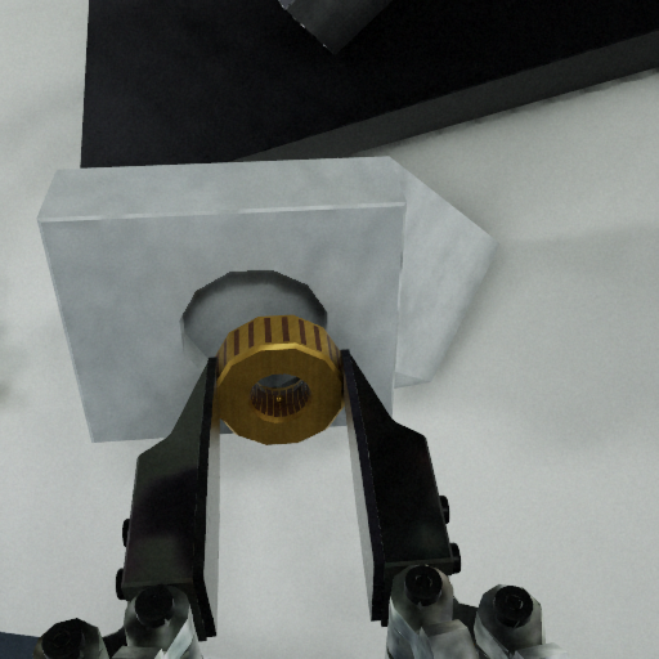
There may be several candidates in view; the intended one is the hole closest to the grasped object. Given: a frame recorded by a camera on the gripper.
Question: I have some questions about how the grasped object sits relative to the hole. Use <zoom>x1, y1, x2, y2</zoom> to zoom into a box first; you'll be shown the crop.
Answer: <zoom>90, 210, 450, 570</zoom>
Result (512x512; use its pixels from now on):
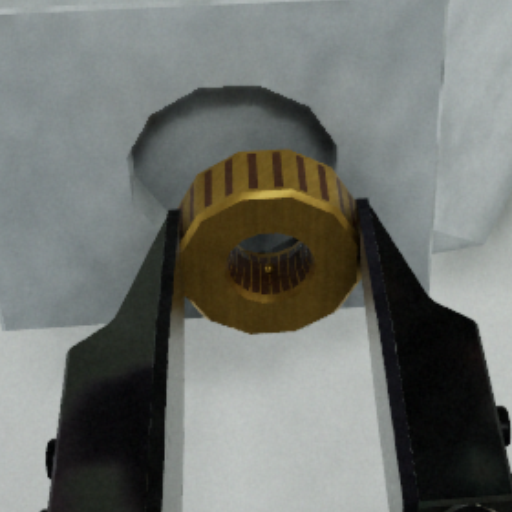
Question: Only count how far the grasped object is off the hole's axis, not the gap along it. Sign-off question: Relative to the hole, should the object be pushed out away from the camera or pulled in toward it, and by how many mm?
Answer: In toward the camera, 5.7 mm
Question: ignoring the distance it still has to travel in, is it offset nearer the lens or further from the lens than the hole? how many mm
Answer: further from the lens, 5.7 mm
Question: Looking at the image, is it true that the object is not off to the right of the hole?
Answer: No
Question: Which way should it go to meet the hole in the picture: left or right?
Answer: Left
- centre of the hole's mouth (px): (234, 174)
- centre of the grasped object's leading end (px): (266, 220)
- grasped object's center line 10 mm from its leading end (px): (269, 260)
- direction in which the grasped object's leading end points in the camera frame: [-0.09, -0.57, 0.81]
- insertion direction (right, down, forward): [-0.10, -0.59, 0.80]
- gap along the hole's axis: 5.0 mm
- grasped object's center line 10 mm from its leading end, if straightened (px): (269, 261)
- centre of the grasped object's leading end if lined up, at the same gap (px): (235, 193)
